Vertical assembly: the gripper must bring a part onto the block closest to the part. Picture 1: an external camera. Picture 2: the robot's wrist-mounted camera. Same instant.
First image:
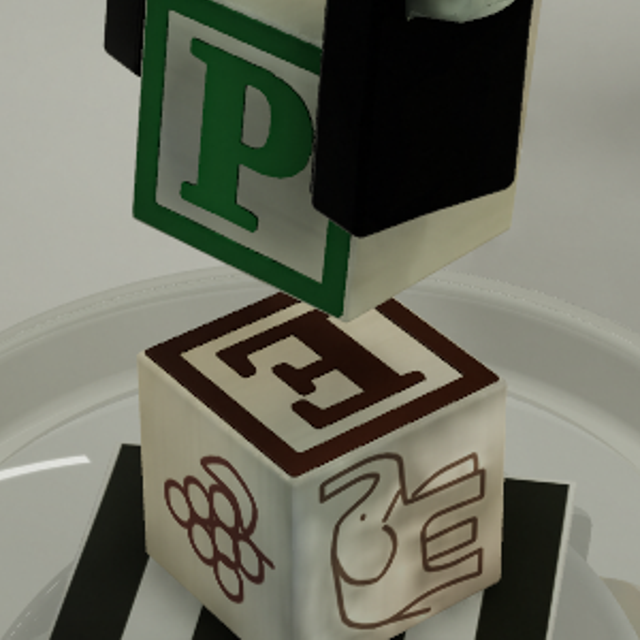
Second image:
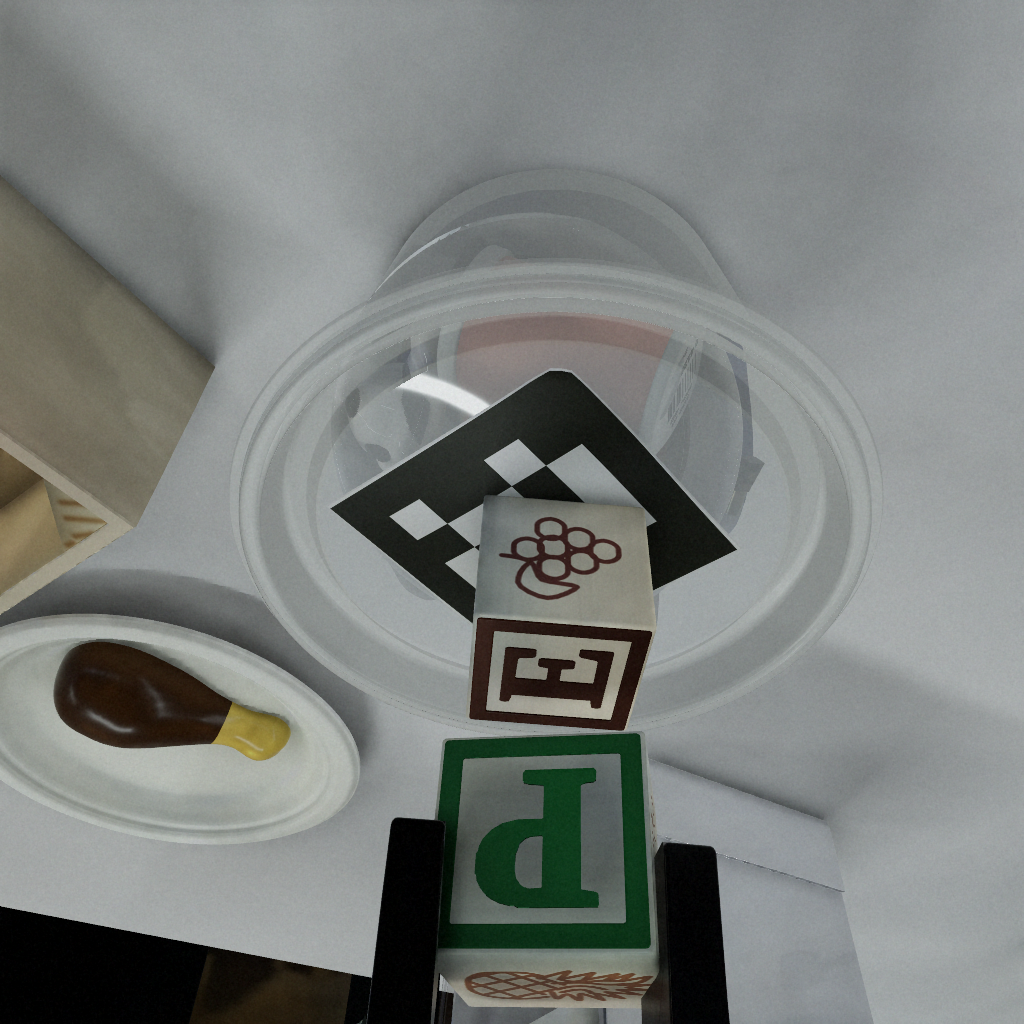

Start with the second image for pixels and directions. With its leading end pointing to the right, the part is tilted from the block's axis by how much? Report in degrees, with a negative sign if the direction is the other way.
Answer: 0.6
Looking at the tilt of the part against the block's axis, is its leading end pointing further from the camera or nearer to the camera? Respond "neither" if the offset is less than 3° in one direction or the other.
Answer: Nearer
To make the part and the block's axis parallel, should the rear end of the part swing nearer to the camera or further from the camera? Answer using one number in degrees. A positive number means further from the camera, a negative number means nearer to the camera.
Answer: -6.8
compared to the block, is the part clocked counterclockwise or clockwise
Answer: counterclockwise
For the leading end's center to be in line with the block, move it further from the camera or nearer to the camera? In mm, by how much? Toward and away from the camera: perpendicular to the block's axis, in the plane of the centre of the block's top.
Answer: 0 mm
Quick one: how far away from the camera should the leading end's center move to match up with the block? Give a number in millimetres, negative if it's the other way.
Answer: 0
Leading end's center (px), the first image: (323, 224)
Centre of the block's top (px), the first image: (321, 363)
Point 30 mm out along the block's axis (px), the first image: (319, 132)
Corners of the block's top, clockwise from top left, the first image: (132, 349), (347, 256), (511, 378), (291, 483)
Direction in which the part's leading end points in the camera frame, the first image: [-0.13, 0.88, 0.45]
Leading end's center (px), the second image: (555, 775)
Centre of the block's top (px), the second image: (555, 678)
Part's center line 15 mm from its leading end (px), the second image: (553, 874)
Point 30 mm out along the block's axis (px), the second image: (554, 846)
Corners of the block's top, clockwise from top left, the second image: (472, 614), (658, 629), (627, 734), (464, 721)
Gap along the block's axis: 18 mm
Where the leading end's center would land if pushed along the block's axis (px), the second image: (555, 680)
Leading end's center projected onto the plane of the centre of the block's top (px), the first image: (324, 361)
